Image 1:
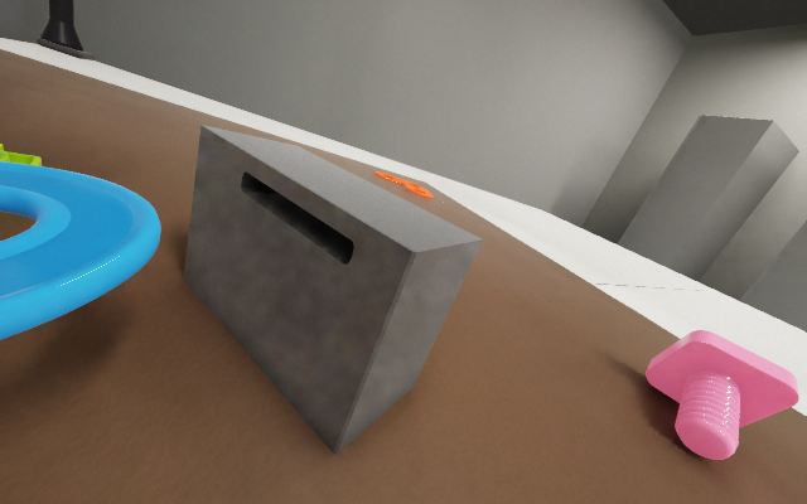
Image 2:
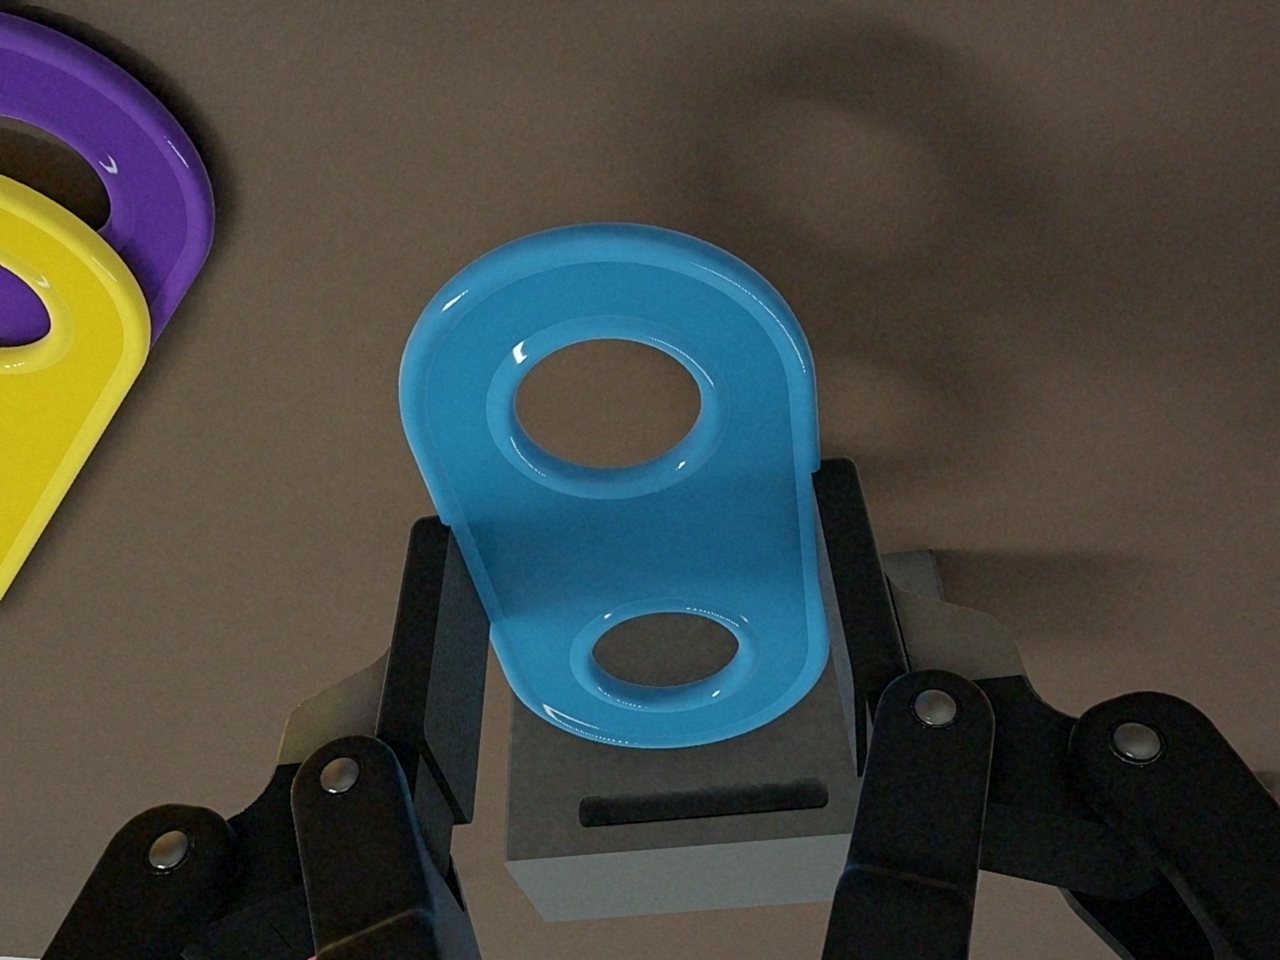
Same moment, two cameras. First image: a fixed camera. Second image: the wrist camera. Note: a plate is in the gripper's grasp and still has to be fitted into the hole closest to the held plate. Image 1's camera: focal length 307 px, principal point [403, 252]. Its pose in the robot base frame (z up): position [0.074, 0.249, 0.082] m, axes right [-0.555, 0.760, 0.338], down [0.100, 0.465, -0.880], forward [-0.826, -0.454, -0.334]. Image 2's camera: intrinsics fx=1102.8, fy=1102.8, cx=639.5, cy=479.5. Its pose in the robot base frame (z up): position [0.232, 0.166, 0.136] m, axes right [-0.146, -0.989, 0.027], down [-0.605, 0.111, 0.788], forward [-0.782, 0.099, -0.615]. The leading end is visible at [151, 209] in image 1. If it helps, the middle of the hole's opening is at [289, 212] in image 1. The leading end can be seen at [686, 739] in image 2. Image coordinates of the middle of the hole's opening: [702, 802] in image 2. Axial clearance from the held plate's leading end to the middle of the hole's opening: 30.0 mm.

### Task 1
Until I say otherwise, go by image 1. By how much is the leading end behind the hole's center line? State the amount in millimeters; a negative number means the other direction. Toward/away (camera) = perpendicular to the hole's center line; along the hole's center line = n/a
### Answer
0.3
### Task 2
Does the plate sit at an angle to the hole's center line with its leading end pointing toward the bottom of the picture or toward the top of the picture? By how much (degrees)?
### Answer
Up, 7°
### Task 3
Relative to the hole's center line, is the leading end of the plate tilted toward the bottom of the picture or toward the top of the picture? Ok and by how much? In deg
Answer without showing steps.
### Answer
Up, 7°
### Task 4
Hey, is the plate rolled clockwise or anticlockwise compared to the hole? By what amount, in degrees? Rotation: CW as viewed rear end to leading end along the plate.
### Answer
Anticlockwise, 1°
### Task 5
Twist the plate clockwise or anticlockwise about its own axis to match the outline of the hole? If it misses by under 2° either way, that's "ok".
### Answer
ok
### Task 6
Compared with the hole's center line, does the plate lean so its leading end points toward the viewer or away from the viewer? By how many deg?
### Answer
Toward, 2°
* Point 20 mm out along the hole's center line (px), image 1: [209, 212]
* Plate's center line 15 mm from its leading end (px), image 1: [29, 220]
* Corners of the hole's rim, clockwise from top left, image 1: [243, 170], [356, 243], [348, 267], [240, 189]
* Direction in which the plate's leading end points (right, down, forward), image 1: [0.58, -0.21, 0.78]
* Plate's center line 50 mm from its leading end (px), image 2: [641, 553]
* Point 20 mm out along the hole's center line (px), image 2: [690, 761]
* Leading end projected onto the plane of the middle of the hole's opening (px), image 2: [704, 803]
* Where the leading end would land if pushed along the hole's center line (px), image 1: [288, 211]
